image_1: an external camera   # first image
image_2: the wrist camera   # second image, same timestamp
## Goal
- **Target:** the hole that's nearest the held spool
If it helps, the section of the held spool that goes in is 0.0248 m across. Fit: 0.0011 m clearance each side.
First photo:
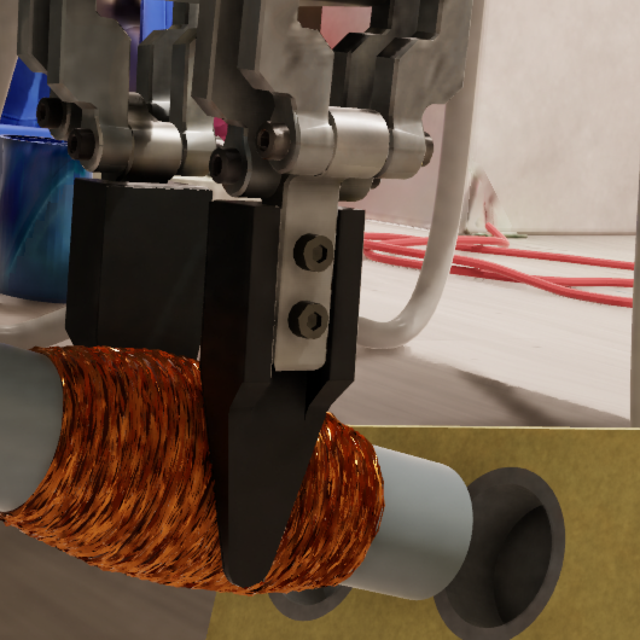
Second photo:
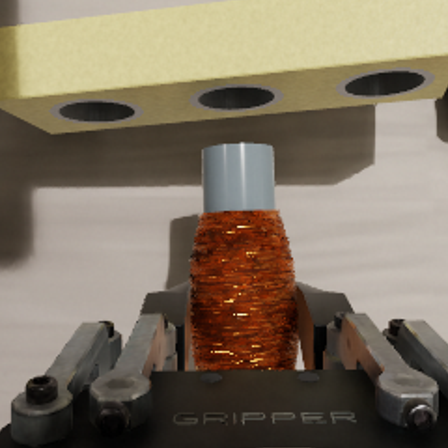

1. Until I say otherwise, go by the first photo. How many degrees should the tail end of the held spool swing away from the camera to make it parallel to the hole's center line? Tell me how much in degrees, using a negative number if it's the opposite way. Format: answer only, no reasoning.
-1

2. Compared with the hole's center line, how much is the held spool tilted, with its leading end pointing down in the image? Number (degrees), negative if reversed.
-4

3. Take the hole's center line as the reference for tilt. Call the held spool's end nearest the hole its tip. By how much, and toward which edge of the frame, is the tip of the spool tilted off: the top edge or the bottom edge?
4° toward the top edge

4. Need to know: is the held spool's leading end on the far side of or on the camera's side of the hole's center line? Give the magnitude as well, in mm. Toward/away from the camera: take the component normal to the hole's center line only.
0.6 mm to the far side
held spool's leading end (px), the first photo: x=424, y=531
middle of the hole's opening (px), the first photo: x=496, y=555
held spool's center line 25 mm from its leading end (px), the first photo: x=317, y=504
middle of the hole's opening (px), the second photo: x=236, y=98
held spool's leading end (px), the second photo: x=237, y=149
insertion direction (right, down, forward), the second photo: [-0.05, -0.97, 0.25]
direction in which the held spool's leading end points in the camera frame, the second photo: [-0.04, -0.98, 0.18]
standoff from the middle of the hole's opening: 18.2 mm
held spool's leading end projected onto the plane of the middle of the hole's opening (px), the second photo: x=234, y=98
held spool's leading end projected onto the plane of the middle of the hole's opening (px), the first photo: x=493, y=554
